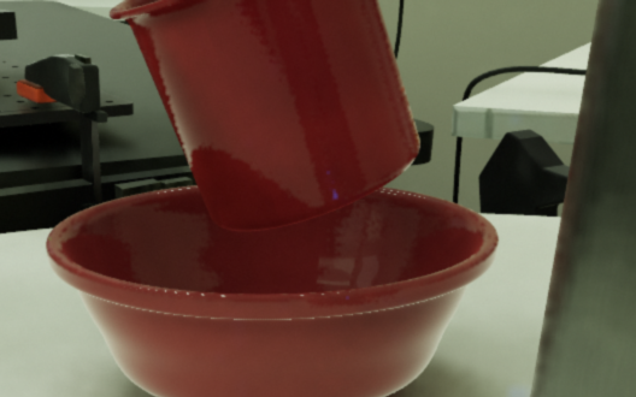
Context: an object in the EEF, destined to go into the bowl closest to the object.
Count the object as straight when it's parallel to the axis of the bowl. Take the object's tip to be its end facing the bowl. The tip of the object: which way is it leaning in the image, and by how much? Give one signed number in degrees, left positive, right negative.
-19°
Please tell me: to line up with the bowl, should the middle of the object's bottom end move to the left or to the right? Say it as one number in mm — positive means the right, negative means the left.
-16.4
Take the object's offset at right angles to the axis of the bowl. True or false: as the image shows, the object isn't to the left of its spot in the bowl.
True
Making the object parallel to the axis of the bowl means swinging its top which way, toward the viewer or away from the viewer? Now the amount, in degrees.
4° away
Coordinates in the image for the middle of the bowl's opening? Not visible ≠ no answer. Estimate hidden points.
(272, 227)
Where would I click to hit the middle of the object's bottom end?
(316, 185)
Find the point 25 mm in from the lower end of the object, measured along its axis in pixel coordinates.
(293, 120)
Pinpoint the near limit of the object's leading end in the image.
(321, 217)
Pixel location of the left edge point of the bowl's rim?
(61, 229)
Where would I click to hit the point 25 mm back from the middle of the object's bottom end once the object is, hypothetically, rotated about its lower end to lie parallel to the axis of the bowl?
(316, 115)
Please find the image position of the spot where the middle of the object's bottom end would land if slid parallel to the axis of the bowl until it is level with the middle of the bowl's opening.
(316, 226)
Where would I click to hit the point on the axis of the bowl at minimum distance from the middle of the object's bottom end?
(271, 186)
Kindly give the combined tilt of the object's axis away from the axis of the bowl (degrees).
20
